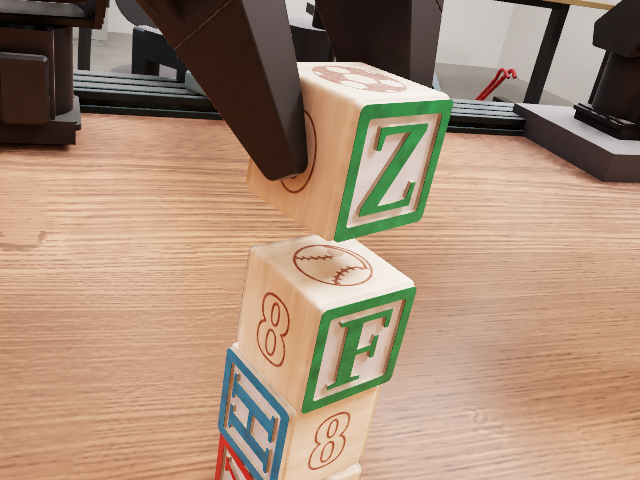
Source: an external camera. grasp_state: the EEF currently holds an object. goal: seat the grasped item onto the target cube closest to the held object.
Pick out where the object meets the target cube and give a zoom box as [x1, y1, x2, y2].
[200, 0, 540, 340]
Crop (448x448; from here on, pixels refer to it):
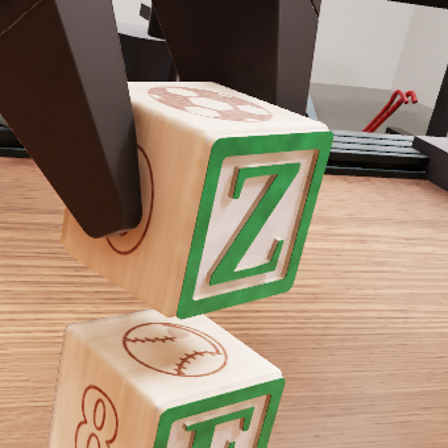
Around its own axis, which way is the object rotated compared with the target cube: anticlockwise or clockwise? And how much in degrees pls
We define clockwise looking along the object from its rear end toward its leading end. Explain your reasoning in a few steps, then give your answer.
Across its leading end, its midline runs from (121, 239) to (237, 307)
Matched to the target cube, that would run from (127, 238) to (230, 308)
So it's rolled about 6° anticlockwise
Answer: 6 deg anticlockwise
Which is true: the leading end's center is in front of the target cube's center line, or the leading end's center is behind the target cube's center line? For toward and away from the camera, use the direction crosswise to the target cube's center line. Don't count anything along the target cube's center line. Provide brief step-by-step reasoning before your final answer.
Leading end at (175, 271), target cube at (175, 347)
Gap along the axis ≈ 14.0 mm
Pushed straight on, it lands at (162, 340)
Its miss has a component of 4.3 px away from the viewer
Scale that way ≈ 2.62 px/mm
Offset = 4.3 / 2.62 = 1.6 mm
Answer: Behind
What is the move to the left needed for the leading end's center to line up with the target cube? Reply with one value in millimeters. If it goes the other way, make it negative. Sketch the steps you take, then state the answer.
Leading end at (175, 271), target cube at (175, 347)
Gap along the axis ≈ 14.0 mm
Pushed straight on, it lands at (162, 340)
Its miss has a component of 14.0 px to the left
Scale that way ≈ 5.51 px/mm
Offset = 14.0 / 5.51 = 2.5 mm
Answer: -2.5
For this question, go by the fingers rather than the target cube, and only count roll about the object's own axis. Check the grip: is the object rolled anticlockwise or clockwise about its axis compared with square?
Anticlockwise
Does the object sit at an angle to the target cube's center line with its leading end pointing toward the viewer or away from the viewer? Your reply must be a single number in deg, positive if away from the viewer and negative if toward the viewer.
-1
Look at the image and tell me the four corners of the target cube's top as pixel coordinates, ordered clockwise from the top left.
(62, 323), (187, 299), (290, 372), (159, 409)
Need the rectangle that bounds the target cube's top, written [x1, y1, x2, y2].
[62, 299, 290, 409]
